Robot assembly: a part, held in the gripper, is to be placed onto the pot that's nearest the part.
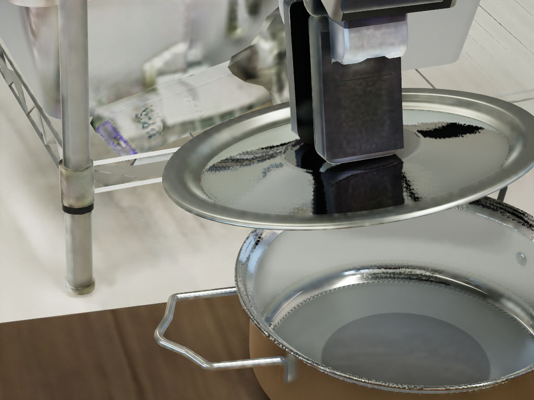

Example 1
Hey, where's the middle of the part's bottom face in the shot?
x=353, y=162

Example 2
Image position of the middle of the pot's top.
x=413, y=276

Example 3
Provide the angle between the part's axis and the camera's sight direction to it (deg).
70°

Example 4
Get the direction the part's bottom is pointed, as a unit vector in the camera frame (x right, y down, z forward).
[0.13, 0.93, 0.36]

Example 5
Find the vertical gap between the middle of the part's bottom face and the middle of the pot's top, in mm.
45.3 mm

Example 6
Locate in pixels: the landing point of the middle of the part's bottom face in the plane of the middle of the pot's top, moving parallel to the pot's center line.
x=343, y=305

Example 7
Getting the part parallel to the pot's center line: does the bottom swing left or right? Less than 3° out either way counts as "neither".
Left

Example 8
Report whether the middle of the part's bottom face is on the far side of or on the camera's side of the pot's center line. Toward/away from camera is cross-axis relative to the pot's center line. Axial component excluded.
Camera's side

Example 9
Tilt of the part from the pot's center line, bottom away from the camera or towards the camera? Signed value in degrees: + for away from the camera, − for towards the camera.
-11

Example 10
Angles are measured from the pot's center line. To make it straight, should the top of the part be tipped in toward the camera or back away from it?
It should be tipped 11 degrees in toward the camera.

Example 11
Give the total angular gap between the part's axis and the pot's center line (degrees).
15°
